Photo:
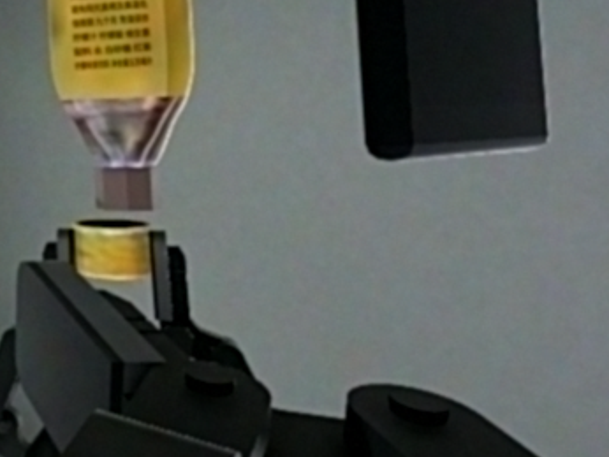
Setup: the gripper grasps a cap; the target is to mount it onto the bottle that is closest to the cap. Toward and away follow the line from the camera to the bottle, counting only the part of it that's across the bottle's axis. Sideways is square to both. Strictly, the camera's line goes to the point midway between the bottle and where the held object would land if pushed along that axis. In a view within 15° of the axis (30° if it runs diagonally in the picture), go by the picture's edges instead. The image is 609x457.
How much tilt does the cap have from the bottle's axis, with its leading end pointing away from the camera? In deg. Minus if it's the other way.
-1
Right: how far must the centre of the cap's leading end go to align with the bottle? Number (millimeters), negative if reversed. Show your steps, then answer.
Leading end at x=111, y=223, bottle at x=128, y=208
Gap along the axis ≈ 7.1 mm
Pushed straight on, it lands at x=110, y=207
Its miss has a component of 18.4 px left
Scale that way ≈ 2.44 px/mm
Offset = 18.4 / 2.44 = 7.5 mm
Final answer: +7.5
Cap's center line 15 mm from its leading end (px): x=113, y=256
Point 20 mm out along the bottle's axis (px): x=131, y=253
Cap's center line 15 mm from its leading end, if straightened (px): x=112, y=256
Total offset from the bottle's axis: 7.9 mm
